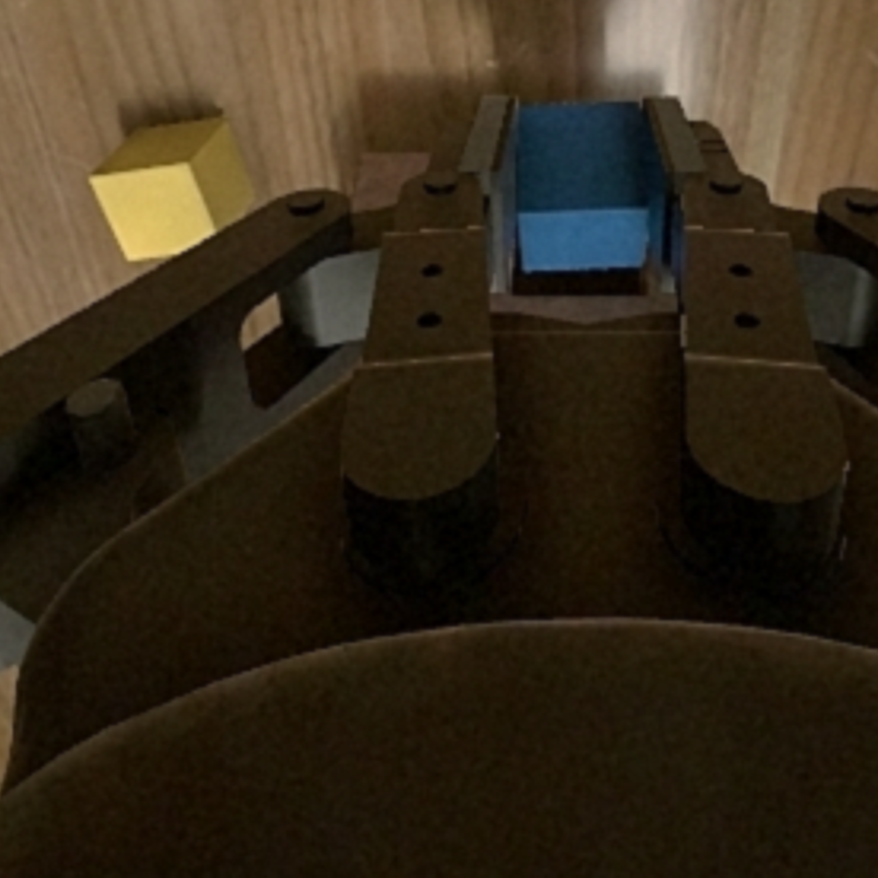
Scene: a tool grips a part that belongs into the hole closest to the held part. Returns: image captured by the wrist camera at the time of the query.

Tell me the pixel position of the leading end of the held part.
[580, 216]
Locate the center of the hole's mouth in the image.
[576, 235]
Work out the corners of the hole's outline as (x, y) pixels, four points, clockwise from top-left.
[512, 181], [639, 181], [648, 296], [506, 296]
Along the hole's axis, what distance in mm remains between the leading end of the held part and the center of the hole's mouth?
3.0 mm
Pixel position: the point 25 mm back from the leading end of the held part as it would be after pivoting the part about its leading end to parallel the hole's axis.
[582, 144]
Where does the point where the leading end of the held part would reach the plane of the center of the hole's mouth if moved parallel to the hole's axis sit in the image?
[579, 223]
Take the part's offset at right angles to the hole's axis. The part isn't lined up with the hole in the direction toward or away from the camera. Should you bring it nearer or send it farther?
Nearer
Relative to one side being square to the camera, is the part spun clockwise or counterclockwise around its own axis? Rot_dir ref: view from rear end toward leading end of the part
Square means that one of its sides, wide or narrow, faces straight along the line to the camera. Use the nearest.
counterclockwise
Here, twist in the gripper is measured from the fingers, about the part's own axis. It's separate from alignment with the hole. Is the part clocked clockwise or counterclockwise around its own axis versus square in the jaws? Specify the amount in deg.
counterclockwise, 3°
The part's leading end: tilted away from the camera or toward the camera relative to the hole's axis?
away
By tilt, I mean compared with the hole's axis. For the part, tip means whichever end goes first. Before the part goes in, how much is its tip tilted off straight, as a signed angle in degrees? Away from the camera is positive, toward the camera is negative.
+5°
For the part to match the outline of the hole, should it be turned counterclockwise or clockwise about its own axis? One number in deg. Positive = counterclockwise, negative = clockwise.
-2
